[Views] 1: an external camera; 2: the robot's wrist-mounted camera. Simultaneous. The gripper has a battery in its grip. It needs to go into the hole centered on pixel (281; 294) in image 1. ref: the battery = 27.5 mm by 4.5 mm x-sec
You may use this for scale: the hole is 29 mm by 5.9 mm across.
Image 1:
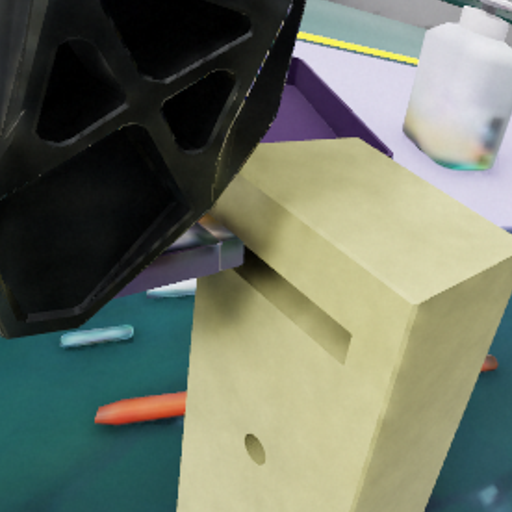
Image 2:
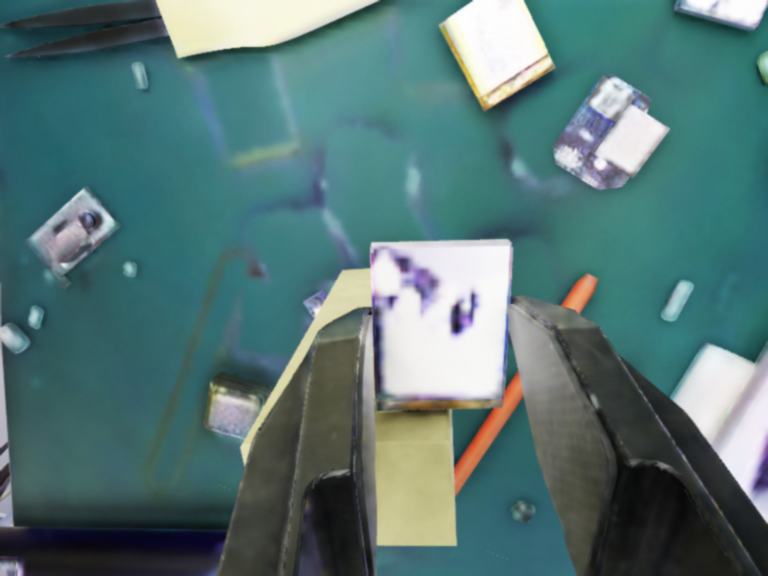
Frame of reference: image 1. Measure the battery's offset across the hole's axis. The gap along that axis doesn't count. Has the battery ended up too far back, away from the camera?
Yes

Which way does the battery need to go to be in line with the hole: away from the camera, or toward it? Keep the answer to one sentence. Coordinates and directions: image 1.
It needs to go toward the camera.

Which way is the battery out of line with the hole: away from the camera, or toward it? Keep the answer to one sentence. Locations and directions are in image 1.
It is out of line away from the camera.

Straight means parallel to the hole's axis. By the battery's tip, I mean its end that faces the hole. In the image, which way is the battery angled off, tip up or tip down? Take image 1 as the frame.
Tip down

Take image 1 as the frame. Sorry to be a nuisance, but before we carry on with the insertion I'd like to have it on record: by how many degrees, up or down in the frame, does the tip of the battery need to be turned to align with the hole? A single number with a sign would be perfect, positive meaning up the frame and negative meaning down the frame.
+2°

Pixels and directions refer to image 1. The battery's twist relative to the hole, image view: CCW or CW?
CCW

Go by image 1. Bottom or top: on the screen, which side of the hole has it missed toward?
top

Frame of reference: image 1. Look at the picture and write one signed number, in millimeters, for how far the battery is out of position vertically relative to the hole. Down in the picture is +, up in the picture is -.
-14.6 mm

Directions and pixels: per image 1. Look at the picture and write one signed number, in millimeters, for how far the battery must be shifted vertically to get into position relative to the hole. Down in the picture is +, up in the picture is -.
+14.6 mm

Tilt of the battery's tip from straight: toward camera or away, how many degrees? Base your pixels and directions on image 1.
Toward, 4°

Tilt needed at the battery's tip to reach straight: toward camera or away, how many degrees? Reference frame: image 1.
Away, 4°

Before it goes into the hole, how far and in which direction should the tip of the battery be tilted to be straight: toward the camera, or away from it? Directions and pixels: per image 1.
4° away from the camera
